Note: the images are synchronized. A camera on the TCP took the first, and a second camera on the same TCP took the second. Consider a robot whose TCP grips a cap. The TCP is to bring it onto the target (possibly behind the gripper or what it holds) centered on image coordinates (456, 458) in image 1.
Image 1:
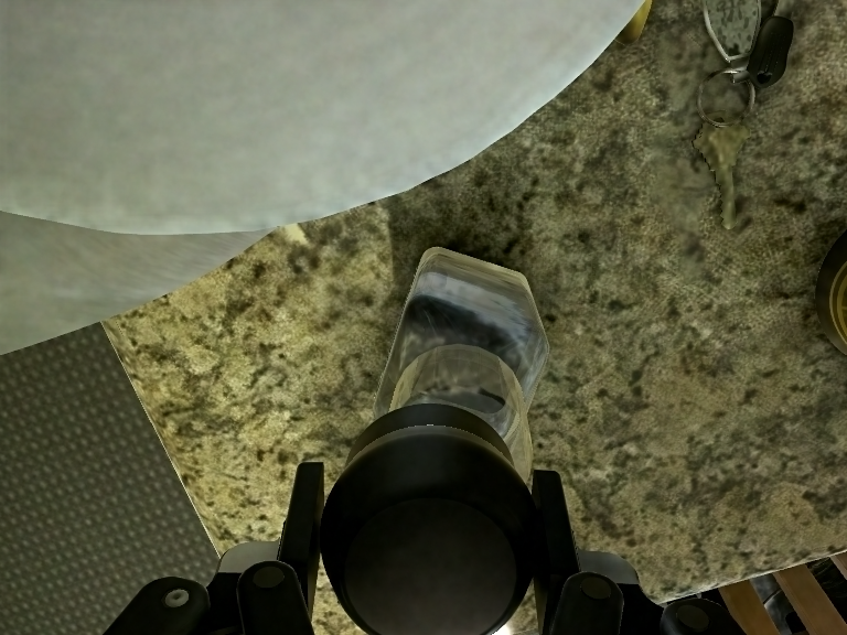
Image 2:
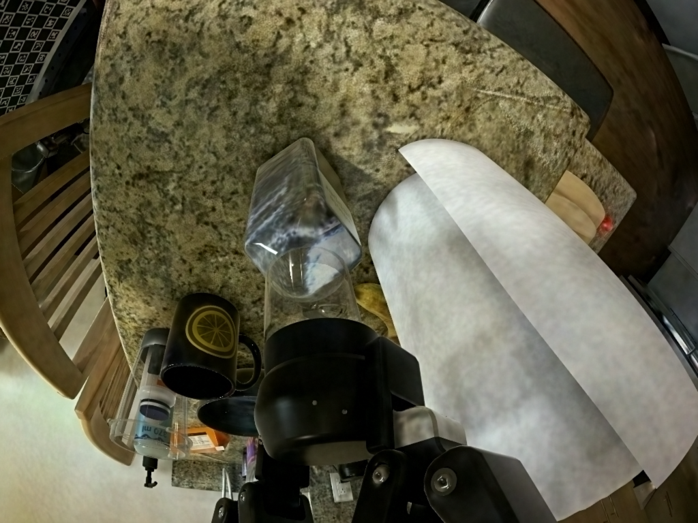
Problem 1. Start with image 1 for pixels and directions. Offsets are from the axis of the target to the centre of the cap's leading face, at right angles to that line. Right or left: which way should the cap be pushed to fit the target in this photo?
It should be pushed to the right.

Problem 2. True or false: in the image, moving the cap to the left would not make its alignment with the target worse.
False

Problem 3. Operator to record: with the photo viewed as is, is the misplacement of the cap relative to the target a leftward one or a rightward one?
Leftward

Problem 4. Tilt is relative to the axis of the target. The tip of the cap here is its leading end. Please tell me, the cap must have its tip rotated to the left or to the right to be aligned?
To the right.

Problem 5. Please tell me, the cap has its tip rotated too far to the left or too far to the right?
Too far to the left.

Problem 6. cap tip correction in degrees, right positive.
3

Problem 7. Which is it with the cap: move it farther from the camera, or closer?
Move it closer to the camera, 2.8 mm.
